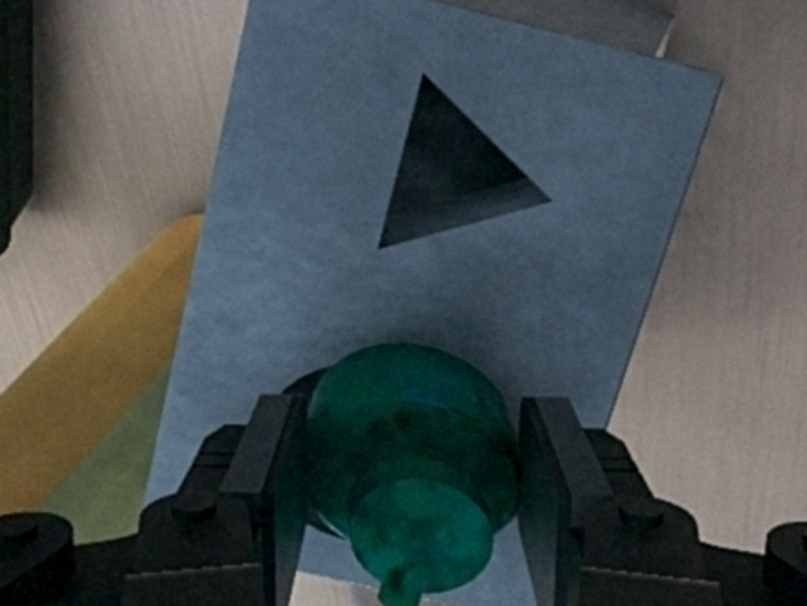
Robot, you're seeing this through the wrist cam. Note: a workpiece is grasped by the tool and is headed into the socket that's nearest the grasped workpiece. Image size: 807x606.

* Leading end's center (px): [411, 424]
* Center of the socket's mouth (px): [374, 456]
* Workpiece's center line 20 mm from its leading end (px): [416, 480]
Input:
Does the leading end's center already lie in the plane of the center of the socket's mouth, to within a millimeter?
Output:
Yes
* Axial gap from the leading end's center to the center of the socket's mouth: 0.3 mm
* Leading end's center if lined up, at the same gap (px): [374, 456]
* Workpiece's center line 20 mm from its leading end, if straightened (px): [415, 479]
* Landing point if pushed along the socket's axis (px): [411, 423]
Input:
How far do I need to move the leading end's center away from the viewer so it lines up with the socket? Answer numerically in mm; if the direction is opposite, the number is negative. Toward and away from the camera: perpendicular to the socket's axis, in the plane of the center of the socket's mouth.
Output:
5.9
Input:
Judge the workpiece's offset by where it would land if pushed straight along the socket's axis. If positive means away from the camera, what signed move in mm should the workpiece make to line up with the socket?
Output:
+5.9 mm
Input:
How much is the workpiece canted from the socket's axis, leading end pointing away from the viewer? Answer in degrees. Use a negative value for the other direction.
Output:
-1
